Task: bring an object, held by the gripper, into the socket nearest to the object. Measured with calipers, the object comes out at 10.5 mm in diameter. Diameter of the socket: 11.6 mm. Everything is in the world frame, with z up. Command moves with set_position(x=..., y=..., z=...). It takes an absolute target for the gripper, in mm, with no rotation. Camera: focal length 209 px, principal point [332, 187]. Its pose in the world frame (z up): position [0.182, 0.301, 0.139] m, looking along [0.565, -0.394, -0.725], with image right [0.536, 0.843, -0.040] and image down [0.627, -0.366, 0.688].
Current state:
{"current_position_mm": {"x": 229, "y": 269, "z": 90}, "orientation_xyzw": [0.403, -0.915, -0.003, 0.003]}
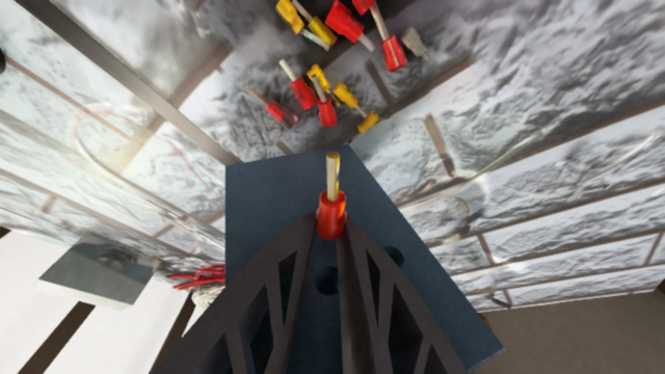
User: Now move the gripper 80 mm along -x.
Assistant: set_position(x=149, y=269, z=90)
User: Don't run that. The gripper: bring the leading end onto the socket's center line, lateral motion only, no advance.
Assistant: set_position(x=229, y=269, z=100)
